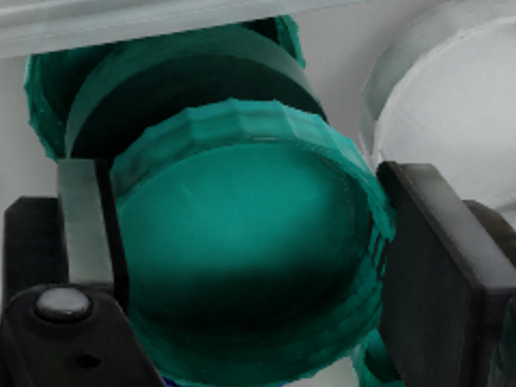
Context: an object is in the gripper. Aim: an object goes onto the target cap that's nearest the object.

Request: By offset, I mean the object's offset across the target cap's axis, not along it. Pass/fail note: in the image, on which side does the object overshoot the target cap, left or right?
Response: Right

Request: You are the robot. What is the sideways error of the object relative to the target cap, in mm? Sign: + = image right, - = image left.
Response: +2 mm

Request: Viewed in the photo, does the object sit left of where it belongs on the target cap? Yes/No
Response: No

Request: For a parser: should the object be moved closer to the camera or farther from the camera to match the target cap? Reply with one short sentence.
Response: It should be moved closer to the camera.

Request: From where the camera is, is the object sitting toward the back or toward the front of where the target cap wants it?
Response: back
